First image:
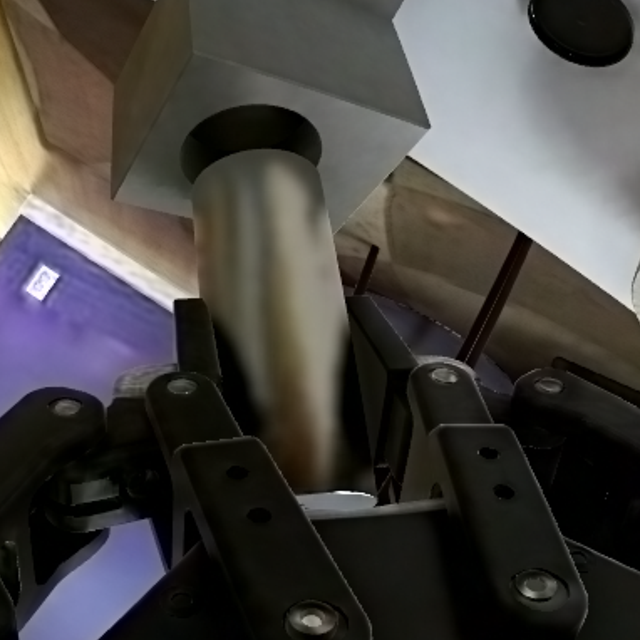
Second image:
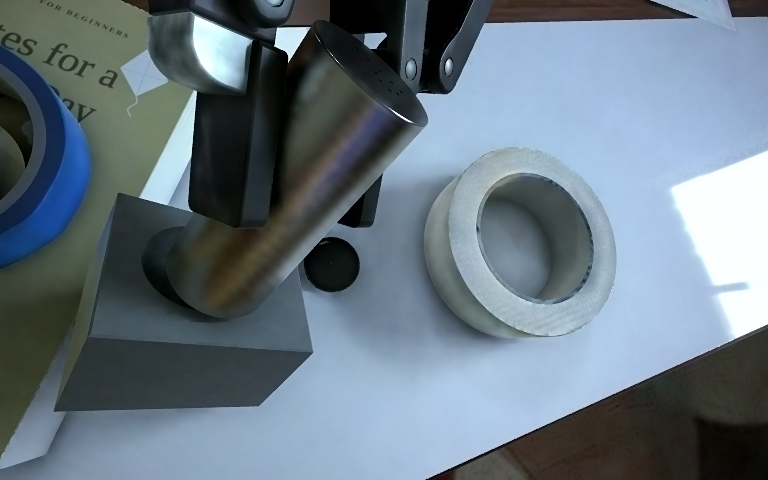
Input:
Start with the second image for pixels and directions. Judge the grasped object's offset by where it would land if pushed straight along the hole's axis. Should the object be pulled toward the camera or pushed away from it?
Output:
pushed
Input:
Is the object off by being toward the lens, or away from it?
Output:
Toward the lens, 3.9 mm.
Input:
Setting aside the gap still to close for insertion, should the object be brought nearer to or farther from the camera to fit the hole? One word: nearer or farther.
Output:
farther
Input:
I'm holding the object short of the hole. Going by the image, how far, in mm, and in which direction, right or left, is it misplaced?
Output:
6.0 mm, right
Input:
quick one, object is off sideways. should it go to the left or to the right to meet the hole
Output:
to the left
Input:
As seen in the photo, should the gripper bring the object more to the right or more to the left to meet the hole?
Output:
It should bring it more to the left.
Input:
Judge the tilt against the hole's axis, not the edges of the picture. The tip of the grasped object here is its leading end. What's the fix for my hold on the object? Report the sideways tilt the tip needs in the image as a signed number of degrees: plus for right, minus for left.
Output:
3°
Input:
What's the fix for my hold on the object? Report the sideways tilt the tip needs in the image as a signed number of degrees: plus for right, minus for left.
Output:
3°
